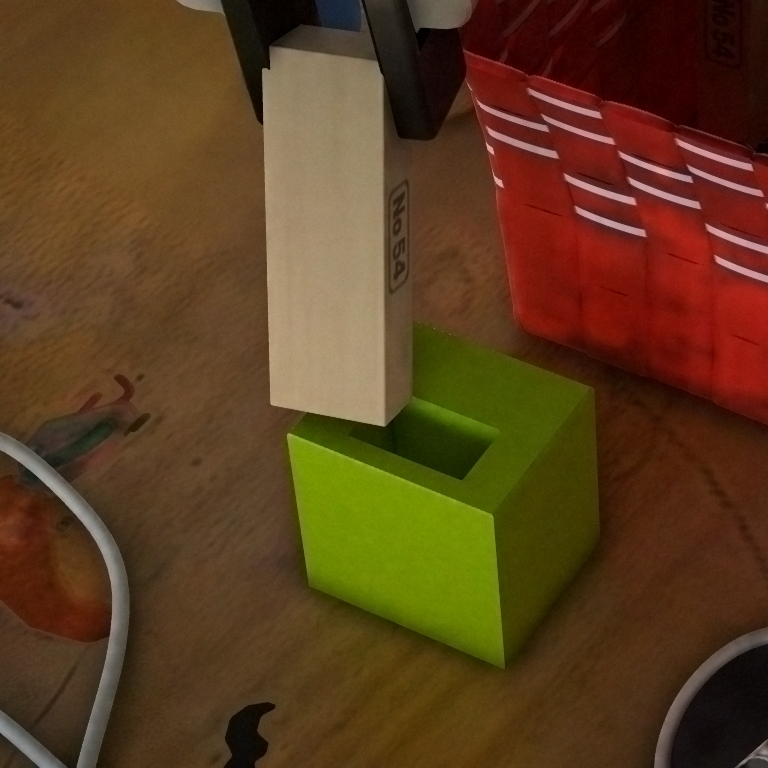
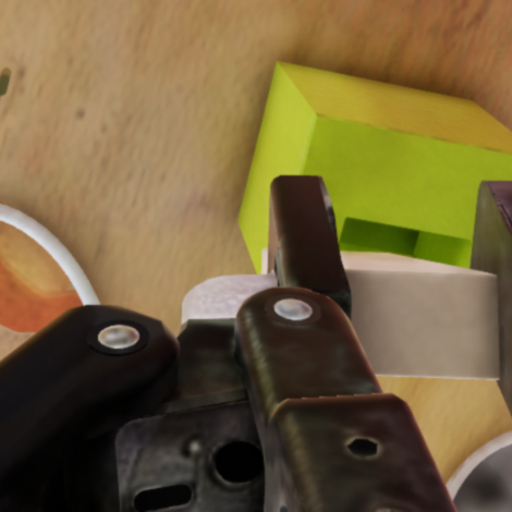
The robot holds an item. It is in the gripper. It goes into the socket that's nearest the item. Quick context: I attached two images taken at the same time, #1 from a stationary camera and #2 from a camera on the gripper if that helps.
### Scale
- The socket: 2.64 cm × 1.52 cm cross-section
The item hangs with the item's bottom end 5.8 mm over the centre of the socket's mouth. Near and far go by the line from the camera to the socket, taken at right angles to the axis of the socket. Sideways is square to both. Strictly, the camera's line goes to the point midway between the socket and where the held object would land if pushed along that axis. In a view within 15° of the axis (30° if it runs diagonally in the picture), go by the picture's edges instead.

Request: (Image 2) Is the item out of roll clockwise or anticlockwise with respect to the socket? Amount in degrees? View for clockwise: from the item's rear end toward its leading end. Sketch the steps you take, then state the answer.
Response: Across its leading end, its midline runs from (323, 321) to (325, 250)
Matched to the socket, that would run from (317, 320) to (331, 250)
So it's rolled about 9° anticlockwise
Final answer: 9 degrees anticlockwise

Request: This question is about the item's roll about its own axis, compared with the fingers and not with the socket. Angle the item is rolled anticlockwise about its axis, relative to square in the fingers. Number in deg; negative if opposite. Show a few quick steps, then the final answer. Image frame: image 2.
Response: Across its leading end, its midline runs from (323, 321) to (325, 250)
Square in the fingers, that would run from (324, 321) to (324, 250)
So it's rolled about 1° clockwise
Final answer: -1

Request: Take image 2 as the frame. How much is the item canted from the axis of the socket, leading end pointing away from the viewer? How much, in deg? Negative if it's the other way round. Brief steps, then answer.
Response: Leading end at (324, 285)
50 mm back along its center line: (374, 308)
If it were straight, that would be at (389, 417)
The difference has a component of 91.8 px toward the viewer
At about 5.89 px/mm, that's 91.8 / 5.89 = 15.6 mm
Its rear end leans asin(15.6 / 50) = 18° that way, so its leading end points away from the viewer
Final answer: +18
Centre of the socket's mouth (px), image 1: (424, 432)
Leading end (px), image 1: (341, 402)
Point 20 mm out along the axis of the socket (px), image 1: (417, 360)
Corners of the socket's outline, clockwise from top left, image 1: (387, 386), (501, 430), (461, 480), (347, 435)
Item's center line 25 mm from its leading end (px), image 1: (340, 285)
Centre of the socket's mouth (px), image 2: (399, 263)
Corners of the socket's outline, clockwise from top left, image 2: (345, 216), (472, 240), (451, 309), (326, 287)
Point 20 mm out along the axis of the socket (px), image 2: (427, 305)
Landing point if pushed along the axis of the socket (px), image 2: (318, 274)
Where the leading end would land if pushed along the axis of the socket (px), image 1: (344, 423)
